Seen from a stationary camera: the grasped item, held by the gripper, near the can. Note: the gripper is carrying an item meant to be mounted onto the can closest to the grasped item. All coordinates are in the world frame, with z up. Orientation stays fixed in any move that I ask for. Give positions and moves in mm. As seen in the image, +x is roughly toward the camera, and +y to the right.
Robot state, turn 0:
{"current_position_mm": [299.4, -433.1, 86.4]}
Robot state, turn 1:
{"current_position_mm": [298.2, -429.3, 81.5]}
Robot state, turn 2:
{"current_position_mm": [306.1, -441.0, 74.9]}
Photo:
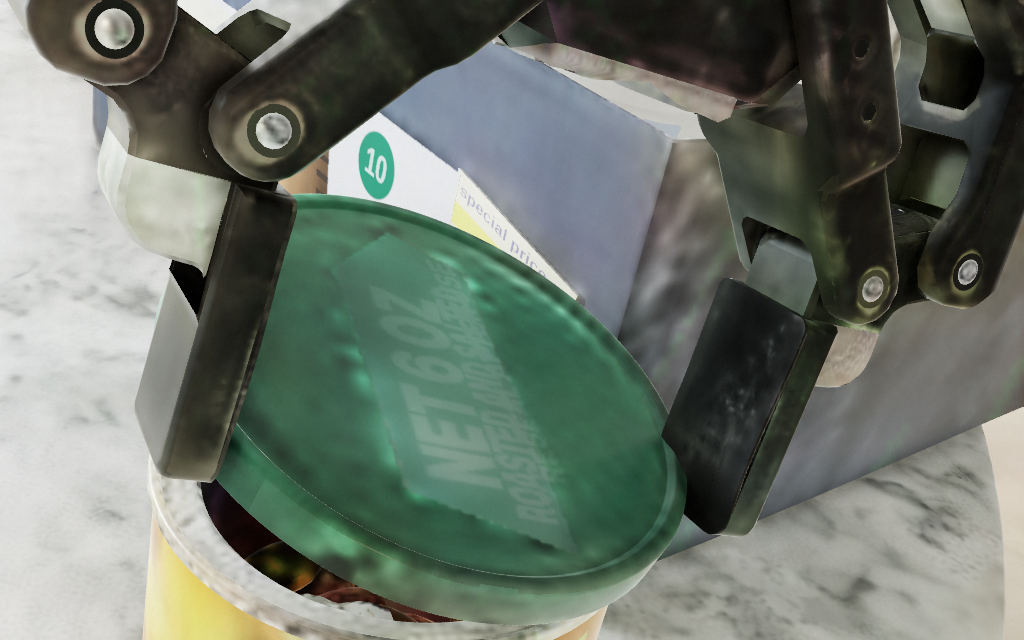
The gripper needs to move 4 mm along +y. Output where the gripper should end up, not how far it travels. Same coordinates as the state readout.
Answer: [306.1, -437.0, 74.9]
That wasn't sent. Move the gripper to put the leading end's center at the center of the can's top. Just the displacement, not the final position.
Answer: [-11.0, -3.1, -23.1]
